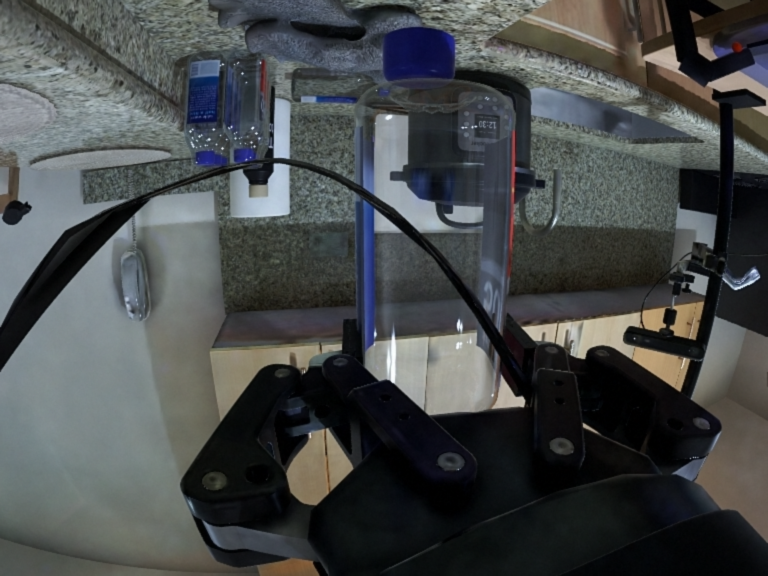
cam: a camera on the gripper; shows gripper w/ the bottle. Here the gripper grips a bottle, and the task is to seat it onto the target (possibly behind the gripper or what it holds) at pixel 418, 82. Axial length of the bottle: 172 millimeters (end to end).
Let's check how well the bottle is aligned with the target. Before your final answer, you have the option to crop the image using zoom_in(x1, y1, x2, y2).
zoom_in(270, 0, 610, 340)
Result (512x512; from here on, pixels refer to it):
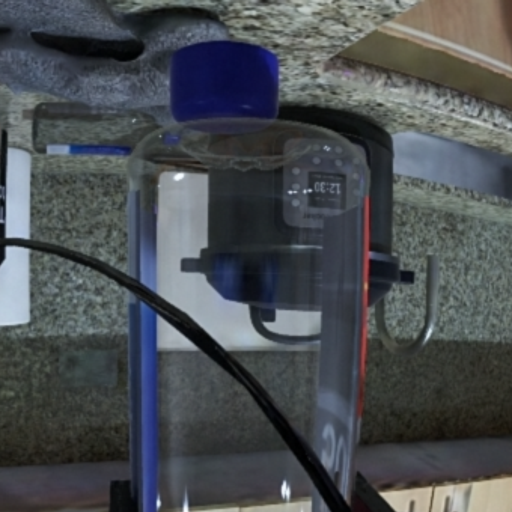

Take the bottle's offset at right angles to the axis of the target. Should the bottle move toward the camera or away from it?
away

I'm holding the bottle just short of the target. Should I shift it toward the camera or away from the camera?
I should shift it away from the camera.

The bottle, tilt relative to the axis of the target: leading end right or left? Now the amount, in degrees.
1° left

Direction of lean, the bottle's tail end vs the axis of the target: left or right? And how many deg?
1° right
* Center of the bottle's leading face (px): x=245, y=140
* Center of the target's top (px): x=224, y=124
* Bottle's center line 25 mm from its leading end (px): x=245, y=228
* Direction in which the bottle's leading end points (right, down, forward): [0.00, -0.97, -0.25]
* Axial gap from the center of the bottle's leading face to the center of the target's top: 6.3 mm
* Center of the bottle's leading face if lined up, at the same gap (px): x=224, y=144
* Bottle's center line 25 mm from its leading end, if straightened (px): x=244, y=228
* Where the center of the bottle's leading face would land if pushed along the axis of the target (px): x=245, y=118
